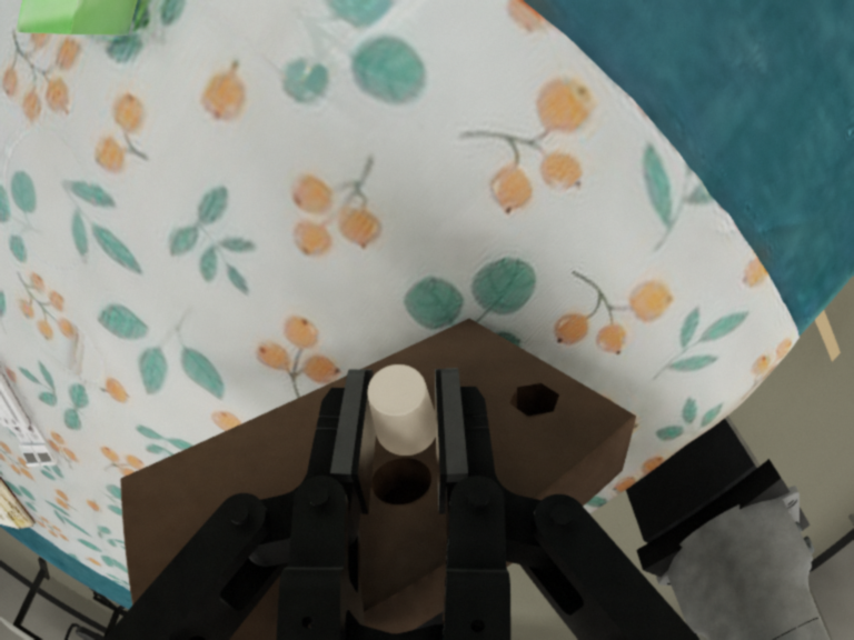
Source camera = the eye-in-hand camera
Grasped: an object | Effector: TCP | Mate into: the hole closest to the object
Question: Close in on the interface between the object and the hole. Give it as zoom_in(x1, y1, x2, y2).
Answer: zoom_in(330, 330, 560, 560)
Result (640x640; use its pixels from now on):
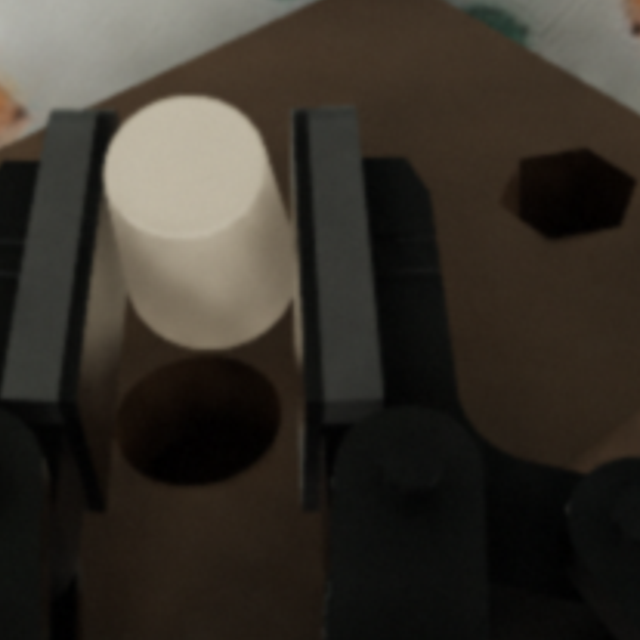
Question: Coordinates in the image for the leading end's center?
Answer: [212, 269]
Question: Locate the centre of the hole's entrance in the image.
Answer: [197, 418]
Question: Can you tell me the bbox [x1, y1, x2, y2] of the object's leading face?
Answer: [126, 191, 299, 350]
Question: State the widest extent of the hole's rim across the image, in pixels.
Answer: 169
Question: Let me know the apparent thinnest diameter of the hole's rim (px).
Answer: 127
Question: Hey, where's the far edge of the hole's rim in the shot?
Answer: [183, 358]
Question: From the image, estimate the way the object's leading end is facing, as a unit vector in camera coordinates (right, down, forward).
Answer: [0.06, 0.59, 0.81]
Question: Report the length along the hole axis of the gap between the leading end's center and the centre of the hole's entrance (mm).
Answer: 27
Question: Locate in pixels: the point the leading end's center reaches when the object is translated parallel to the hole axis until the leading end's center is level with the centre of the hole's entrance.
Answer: [244, 414]
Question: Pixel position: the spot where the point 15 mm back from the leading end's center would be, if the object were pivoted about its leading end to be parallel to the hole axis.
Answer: [190, 170]
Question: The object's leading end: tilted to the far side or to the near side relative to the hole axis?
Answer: Far side
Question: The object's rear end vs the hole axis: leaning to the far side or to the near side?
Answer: Near side
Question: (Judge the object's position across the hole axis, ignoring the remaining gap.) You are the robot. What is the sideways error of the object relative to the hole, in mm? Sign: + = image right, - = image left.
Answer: +6 mm
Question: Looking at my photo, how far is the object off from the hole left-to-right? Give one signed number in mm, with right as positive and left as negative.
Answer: +6 mm
